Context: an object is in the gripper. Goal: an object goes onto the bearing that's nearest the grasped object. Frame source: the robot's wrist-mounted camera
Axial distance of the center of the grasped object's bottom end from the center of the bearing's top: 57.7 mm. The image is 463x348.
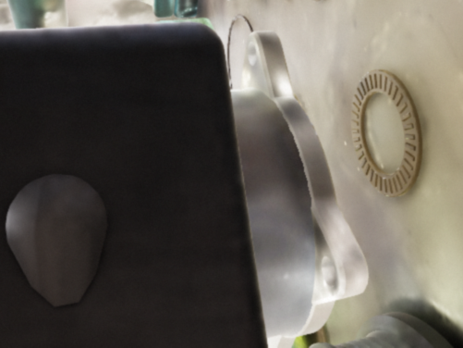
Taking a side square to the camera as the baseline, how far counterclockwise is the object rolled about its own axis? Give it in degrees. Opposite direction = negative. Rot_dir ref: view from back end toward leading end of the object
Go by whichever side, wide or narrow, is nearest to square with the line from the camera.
+24
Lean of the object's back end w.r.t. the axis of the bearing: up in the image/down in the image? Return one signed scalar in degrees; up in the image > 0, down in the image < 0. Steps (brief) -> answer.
Leading end at [279, 200]
10 mm back along its center line: [260, 204]
If it were straight, that would be at [260, 204]
The difference has a component of 0.3 px up in the image
At about 2.07 px/mm, that's 0.3 / 2.07 = 0.1 mm
Its back end leans asin(0.1 / 10) = 1° that way, so its leading end points down in the image
So: +1
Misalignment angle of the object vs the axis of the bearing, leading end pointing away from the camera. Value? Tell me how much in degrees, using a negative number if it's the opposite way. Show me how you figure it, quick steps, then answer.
If it were straight, the object would be seen about 72° from end-on
It's seen about 68° from end-on
Its back end leans 72 - 68 = 4° towards the camera, so its leading end points away from the camera
So: +4
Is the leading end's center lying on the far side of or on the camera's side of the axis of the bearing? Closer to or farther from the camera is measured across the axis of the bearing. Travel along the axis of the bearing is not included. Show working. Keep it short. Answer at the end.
Leading end at [279, 200], bearing at [379, 133]
Gap along the axis ≈ 57.7 mm
Pushed straight on, it lands at [383, 182]
Its miss has a component of 4.4 px away from the camera
Scale that way ≈ 0.96 px/mm
Offset = 4.4 / 0.96 = 4.6 mm
So: far side
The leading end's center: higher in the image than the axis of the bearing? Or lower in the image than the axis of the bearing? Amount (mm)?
lower, 25.3 mm
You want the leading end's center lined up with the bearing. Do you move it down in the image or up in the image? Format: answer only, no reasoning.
up
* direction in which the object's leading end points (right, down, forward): [0.94, -0.10, 0.32]
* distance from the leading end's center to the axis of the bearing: 25.7 mm
